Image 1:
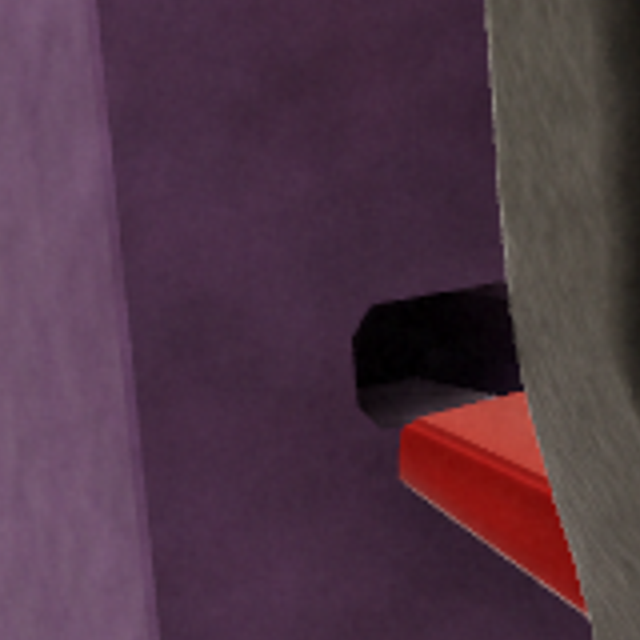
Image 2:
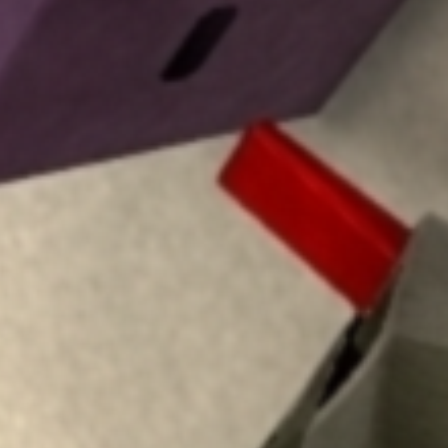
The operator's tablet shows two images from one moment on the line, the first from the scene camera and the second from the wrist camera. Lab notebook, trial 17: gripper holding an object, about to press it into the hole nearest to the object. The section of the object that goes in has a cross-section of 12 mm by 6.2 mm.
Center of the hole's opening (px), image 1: (447, 354)
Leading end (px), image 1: (467, 429)
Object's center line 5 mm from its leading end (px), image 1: (524, 462)
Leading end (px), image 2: (236, 147)
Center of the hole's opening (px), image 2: (199, 44)
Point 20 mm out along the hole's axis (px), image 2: (292, 156)
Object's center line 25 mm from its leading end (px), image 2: (381, 267)
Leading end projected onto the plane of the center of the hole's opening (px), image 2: (181, 81)
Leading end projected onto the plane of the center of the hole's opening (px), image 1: (353, 400)
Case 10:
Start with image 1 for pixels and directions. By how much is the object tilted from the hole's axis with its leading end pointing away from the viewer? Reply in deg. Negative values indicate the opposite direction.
-8
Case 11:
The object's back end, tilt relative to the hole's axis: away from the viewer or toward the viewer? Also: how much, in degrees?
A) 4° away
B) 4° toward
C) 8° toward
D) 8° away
D
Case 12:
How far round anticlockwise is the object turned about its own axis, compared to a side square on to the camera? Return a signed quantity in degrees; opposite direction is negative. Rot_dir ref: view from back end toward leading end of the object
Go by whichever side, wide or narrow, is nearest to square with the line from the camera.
35
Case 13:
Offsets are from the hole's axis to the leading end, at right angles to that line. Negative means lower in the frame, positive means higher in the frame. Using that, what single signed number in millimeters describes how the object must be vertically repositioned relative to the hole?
+4.2 mm
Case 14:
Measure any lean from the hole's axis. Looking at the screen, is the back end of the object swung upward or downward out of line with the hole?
downward
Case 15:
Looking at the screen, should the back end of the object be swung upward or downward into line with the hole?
upward
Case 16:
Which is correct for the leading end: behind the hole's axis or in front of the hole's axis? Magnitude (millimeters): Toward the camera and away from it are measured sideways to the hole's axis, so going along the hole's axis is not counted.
In front, 6.1 mm
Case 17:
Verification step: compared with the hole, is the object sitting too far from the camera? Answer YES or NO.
NO
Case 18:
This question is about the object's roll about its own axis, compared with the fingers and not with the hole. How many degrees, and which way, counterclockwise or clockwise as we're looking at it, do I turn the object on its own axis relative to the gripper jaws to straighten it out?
4 degrees clockwise
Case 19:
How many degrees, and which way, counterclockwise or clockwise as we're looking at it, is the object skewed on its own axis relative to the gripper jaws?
4 degrees counterclockwise
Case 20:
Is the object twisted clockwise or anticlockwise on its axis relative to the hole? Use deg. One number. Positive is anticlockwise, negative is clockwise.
1
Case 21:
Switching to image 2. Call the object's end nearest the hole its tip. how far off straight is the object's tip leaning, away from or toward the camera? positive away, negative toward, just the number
-9°
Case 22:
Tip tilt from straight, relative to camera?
9° toward the camera.
